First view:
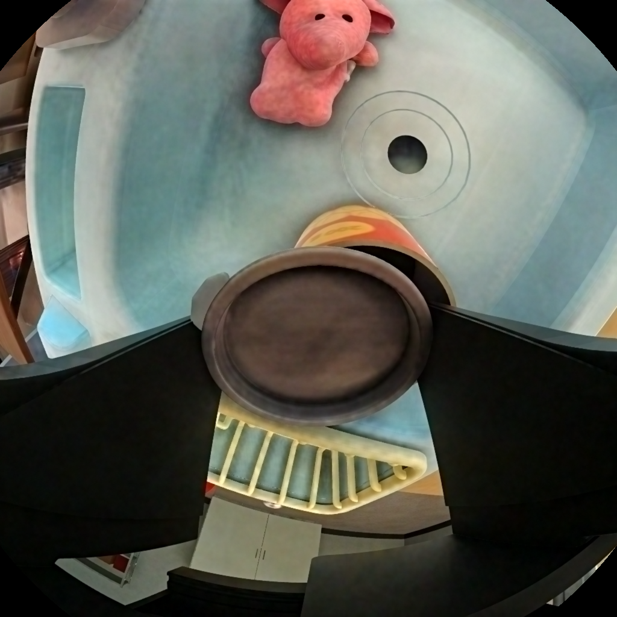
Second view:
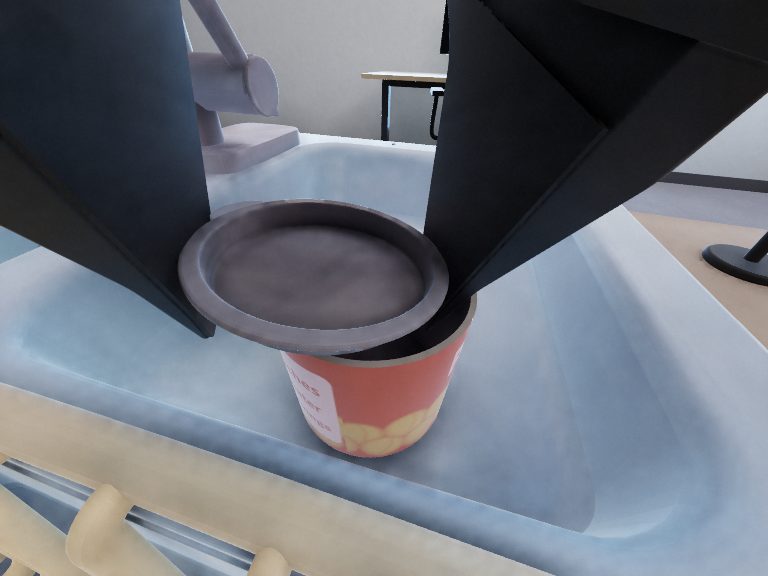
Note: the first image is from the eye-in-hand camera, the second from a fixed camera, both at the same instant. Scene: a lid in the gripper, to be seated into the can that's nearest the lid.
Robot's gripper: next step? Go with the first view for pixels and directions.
Swing the lid's rear end 8° to the left, pivoting on its leading end. Move the lid 13.1 mm to the right. Then guide it straight in.
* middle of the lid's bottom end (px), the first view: (317, 344)
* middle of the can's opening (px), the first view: (360, 335)
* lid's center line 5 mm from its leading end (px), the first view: (318, 355)
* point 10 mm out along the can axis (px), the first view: (361, 357)
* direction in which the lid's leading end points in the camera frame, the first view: [-0.02, -0.54, 0.84]
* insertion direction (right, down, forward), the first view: [0.13, -0.54, 0.83]
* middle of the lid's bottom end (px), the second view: (326, 273)
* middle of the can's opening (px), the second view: (372, 280)
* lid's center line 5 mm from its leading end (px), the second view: (327, 258)
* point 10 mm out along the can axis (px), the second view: (372, 253)
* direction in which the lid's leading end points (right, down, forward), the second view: [-0.17, 0.77, 0.61]
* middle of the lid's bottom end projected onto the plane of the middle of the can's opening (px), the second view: (328, 285)
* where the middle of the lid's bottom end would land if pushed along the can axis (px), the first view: (318, 335)
